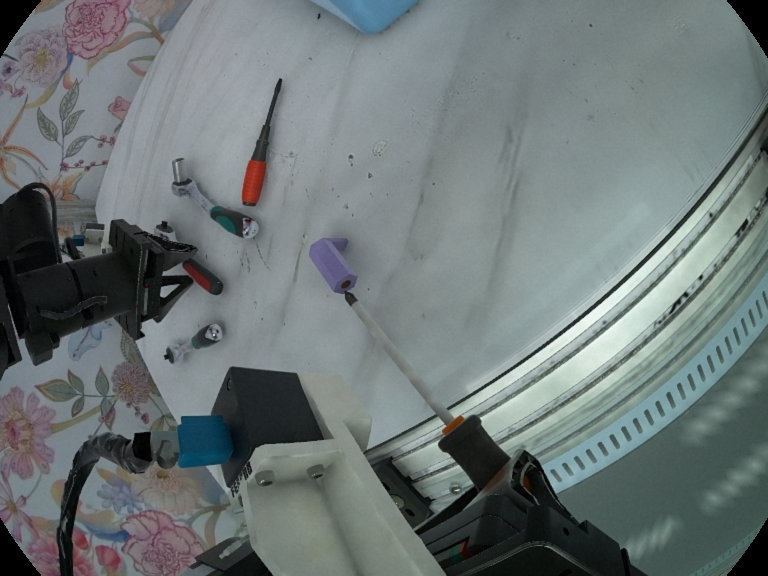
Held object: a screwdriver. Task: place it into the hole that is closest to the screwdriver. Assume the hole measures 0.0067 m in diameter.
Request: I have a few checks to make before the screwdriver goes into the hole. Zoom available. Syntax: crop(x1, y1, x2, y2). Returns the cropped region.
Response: crop(290, 230, 390, 330)
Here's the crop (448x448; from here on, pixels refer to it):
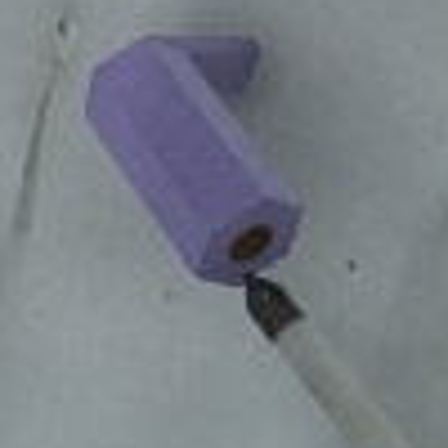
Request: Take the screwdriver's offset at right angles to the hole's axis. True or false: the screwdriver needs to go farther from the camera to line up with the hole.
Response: False
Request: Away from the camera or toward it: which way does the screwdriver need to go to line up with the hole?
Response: toward
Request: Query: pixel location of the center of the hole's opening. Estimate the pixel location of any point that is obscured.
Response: (250, 244)
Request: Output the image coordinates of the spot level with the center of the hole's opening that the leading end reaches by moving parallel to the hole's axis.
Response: (240, 267)
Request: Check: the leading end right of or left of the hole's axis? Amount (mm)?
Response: 3.1 mm left
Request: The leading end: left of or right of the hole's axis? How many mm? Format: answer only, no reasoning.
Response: 3.1 mm left
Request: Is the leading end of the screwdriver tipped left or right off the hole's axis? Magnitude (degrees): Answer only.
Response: 1.6 degrees left
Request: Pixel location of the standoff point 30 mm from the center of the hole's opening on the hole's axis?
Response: (368, 402)
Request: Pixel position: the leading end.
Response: (246, 274)
